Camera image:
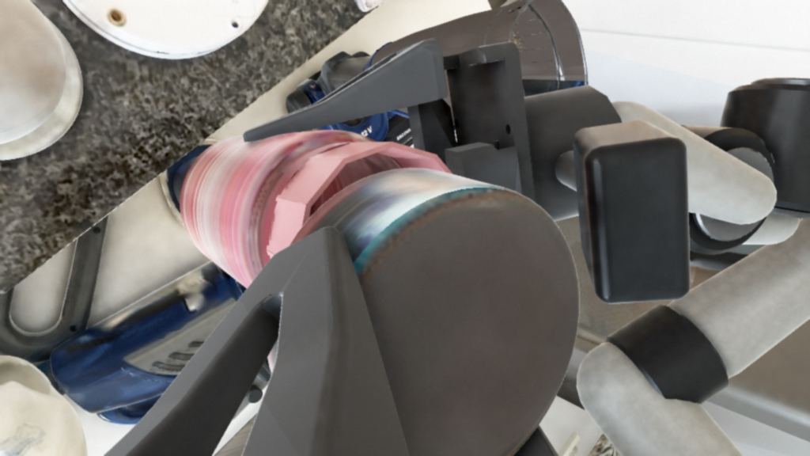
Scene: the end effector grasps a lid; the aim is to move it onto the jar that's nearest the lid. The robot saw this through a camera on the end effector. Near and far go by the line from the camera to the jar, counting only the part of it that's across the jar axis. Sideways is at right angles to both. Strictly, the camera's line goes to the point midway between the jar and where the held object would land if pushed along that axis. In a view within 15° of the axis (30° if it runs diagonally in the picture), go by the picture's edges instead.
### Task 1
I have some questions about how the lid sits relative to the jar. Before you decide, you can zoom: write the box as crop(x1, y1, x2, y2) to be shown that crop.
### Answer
crop(120, 6, 570, 456)
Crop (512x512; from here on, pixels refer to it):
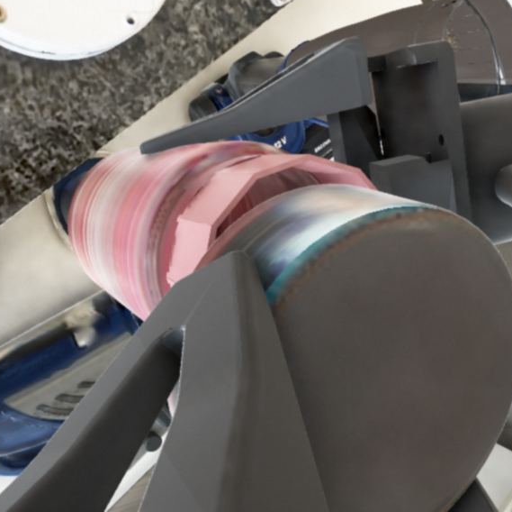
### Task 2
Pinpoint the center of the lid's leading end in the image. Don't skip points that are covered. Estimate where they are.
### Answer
(319, 342)
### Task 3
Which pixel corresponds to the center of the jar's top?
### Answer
(313, 275)
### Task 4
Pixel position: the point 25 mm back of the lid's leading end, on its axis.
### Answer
(393, 394)
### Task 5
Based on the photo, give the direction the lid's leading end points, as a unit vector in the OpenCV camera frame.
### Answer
[-0.50, -0.22, 0.84]
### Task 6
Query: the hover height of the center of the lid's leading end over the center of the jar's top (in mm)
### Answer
22.1 mm
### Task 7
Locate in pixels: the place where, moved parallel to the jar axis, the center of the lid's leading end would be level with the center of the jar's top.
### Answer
(267, 317)
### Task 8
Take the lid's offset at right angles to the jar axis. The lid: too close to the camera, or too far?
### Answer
Too close
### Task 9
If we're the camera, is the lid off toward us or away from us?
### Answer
toward us
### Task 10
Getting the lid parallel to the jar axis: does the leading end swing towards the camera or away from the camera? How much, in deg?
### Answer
towards, 1°
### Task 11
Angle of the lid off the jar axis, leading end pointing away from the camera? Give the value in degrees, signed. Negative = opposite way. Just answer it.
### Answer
+1
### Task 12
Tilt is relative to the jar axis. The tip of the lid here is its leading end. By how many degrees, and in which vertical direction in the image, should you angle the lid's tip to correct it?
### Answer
5° down
